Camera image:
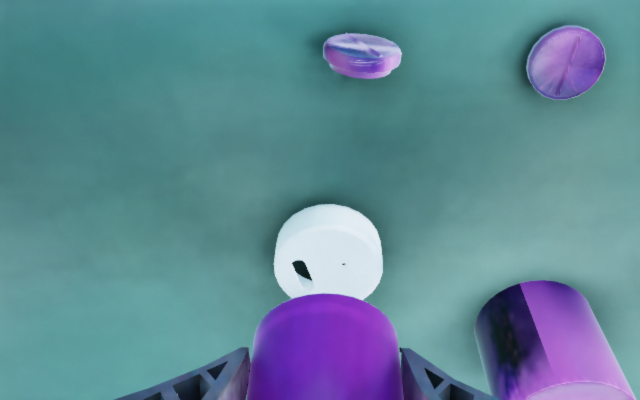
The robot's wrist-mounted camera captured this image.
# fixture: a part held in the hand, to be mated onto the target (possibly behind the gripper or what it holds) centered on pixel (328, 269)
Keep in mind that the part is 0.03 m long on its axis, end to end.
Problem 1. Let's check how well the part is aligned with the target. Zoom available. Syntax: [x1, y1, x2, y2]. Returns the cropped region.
[230, 130, 500, 400]
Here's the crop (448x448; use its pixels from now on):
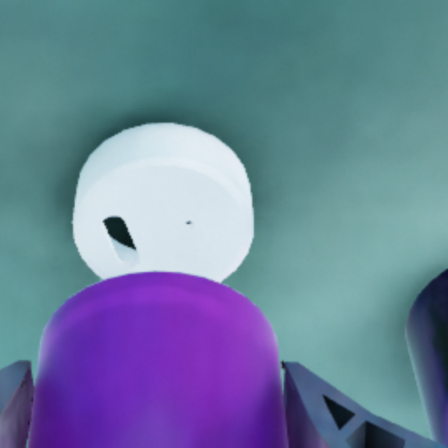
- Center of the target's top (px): (163, 232)
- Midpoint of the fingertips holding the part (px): (159, 431)
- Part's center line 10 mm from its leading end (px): (158, 426)
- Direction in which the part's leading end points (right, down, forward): [0.01, -0.61, 0.79]
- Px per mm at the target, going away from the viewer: 6.2
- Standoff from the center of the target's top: 17.1 mm
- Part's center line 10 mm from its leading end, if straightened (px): (158, 420)
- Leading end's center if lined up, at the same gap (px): (162, 326)
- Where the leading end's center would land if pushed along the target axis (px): (159, 257)
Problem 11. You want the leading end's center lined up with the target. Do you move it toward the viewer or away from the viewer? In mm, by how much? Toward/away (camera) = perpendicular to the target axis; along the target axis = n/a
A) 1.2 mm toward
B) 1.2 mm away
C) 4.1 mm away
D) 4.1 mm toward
D
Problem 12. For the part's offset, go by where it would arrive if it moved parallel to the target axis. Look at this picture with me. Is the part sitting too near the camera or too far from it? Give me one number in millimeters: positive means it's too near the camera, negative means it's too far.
-4.1 mm
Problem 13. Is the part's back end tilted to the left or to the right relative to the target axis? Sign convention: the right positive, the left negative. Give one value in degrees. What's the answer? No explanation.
0
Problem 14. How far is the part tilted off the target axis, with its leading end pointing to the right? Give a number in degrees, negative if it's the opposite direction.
0
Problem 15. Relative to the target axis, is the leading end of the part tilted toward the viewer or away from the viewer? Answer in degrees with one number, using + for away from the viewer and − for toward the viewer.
-5
